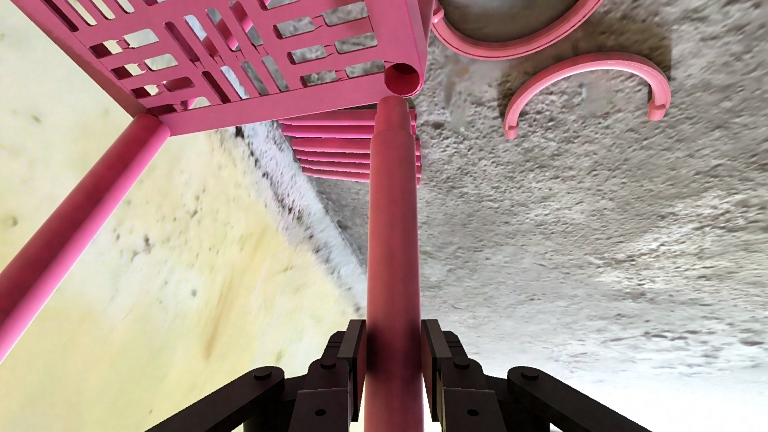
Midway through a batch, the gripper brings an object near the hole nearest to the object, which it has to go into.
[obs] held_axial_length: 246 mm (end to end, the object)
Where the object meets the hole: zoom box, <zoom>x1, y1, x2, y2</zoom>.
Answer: <zoom>300, 20, 490, 210</zoom>
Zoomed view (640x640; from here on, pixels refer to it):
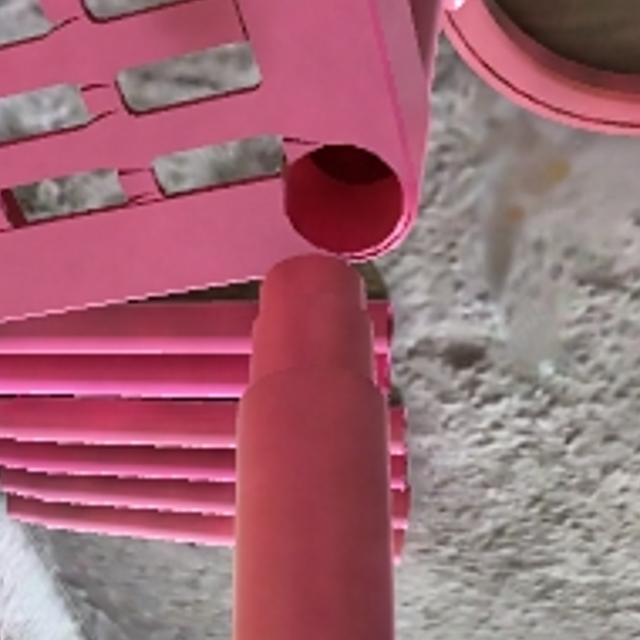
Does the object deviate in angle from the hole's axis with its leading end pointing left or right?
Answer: Left
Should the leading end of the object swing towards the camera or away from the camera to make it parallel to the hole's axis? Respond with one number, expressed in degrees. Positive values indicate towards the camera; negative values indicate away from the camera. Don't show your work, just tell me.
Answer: -12.0
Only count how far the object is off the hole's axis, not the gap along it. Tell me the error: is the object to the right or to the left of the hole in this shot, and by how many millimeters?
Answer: To the left, 2 millimeters
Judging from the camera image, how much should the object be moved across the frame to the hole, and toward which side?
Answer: 2 mm toward the right
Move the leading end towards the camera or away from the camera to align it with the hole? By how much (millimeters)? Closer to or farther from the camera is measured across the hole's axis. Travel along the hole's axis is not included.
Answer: Towards, 7 mm
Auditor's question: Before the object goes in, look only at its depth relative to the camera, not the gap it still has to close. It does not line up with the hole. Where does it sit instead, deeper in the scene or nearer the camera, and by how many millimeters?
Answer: Deeper in the scene, 7 mm
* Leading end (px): (312, 289)
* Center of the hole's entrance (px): (343, 200)
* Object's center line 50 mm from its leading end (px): (313, 548)
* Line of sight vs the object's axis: 50.5°
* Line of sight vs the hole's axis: 33.7°
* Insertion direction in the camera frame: [0.15, -0.81, 0.57]
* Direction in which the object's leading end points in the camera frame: [0.01, -0.93, 0.37]
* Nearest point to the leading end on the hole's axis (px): (331, 257)
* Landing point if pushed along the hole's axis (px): (325, 233)
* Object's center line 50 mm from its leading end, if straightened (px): (266, 502)
